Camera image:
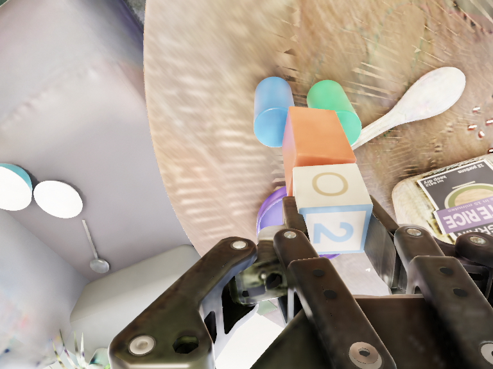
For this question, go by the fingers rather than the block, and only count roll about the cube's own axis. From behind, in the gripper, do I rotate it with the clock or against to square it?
with
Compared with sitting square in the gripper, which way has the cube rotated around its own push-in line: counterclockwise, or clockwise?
It has rotated counterclockwise, by 3 degrees.
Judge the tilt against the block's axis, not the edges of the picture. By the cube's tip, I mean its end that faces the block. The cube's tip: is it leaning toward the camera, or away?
toward
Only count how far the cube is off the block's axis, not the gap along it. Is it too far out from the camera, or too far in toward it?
Too far out from the camera, 2.9 mm.
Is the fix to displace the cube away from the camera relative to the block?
No
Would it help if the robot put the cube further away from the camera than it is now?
No
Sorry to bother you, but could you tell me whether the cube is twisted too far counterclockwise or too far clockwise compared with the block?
Counterclockwise
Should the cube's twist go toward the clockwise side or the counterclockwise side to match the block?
clockwise
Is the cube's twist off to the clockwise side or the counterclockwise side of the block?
counterclockwise
